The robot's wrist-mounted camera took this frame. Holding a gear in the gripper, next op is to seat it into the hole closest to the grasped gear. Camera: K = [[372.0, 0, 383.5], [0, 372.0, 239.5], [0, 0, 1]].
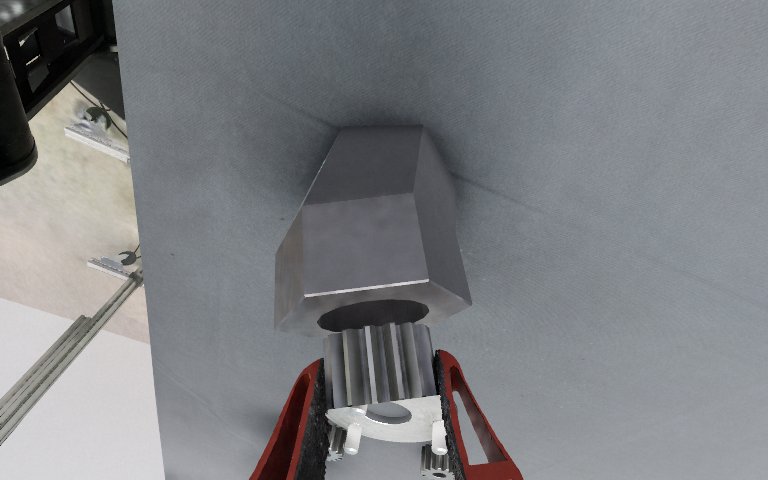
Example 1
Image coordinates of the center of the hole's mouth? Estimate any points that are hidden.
(373, 318)
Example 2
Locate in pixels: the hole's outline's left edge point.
(317, 324)
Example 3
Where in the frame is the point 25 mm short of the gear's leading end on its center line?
(383, 401)
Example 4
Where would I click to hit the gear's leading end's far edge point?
(377, 341)
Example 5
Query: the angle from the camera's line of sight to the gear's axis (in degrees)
80.7°
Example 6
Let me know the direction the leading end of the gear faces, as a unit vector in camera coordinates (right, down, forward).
[-0.12, -0.91, 0.39]
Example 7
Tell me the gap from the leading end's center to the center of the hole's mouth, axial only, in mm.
4.5 mm
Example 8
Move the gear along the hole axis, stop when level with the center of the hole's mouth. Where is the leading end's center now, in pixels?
(375, 322)
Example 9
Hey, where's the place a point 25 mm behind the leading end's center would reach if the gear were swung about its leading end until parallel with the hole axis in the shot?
(383, 400)
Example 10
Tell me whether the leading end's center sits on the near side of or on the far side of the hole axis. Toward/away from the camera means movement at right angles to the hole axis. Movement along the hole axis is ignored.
Far side
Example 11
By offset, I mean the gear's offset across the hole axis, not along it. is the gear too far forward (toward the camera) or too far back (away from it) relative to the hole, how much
too far back, 6.8 mm
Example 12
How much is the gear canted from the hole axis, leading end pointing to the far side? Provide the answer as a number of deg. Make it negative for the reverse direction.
-4.0
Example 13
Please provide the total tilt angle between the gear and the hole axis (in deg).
4.0°
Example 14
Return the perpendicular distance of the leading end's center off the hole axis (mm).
6.8 mm
